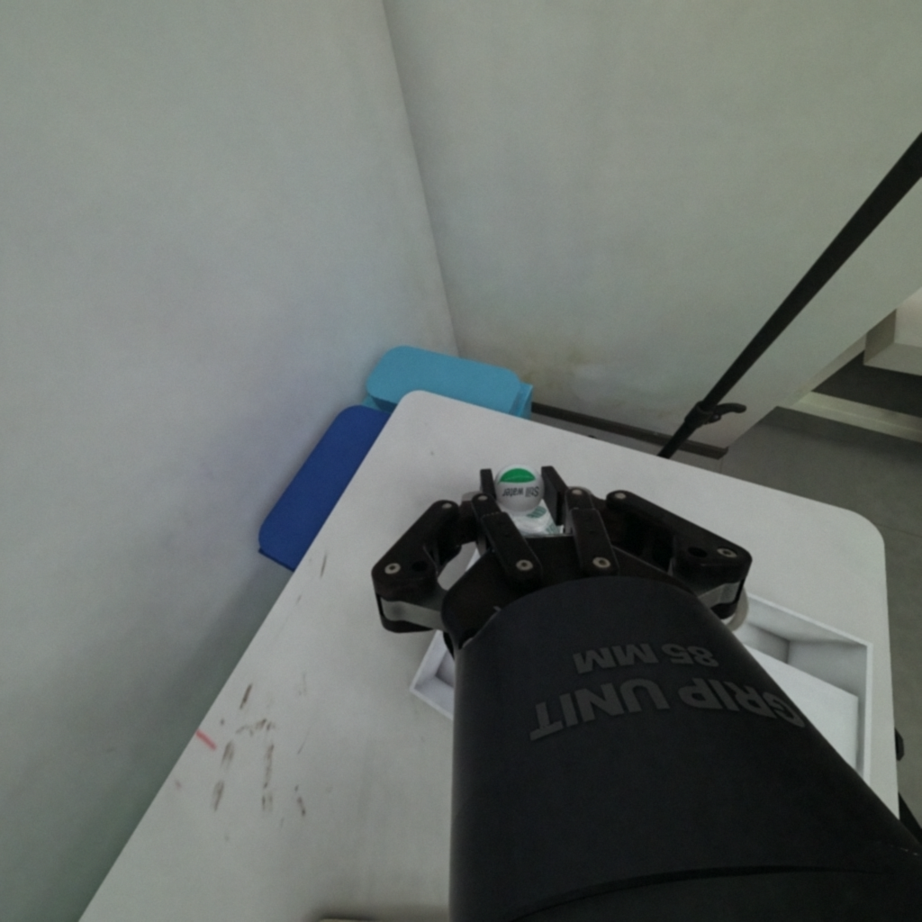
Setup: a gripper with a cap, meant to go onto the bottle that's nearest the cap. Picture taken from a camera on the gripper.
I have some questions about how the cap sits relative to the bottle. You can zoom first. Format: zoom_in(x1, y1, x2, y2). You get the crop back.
zoom_in(450, 430, 570, 550)
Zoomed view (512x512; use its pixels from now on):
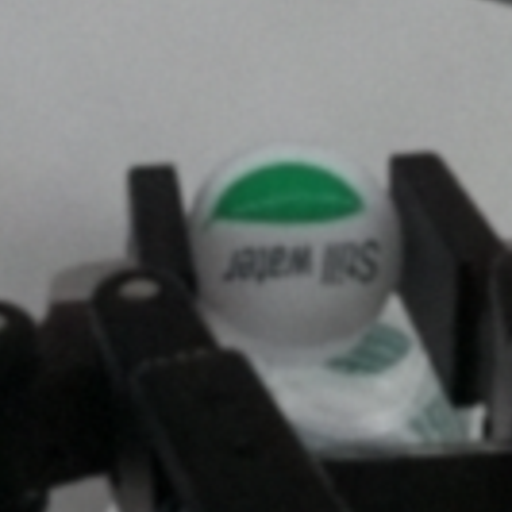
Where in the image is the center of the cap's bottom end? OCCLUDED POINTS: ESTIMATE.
x=282, y=264
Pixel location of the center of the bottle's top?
x=352, y=307
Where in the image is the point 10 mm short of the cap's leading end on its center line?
x=290, y=248
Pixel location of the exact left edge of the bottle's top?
x=268, y=300
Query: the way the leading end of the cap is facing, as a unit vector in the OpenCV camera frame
[0.05, 0.33, 0.94]
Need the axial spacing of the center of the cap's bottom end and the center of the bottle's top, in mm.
4.9
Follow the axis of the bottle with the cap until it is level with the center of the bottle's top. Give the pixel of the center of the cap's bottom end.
x=282, y=275
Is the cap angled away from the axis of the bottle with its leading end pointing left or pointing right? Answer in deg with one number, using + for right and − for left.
-7
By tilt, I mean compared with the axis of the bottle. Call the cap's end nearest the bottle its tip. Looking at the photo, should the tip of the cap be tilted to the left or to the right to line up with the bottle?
To the right.
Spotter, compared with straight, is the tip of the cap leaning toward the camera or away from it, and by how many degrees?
Away from the camera, 6°
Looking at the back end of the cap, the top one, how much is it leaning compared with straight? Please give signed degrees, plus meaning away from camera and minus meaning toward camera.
-6°
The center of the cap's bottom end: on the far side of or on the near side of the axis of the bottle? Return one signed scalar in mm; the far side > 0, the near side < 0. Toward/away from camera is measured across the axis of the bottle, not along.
4.2
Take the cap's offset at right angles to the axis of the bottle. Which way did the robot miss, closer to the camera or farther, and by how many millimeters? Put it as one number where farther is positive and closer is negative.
+4.2 mm
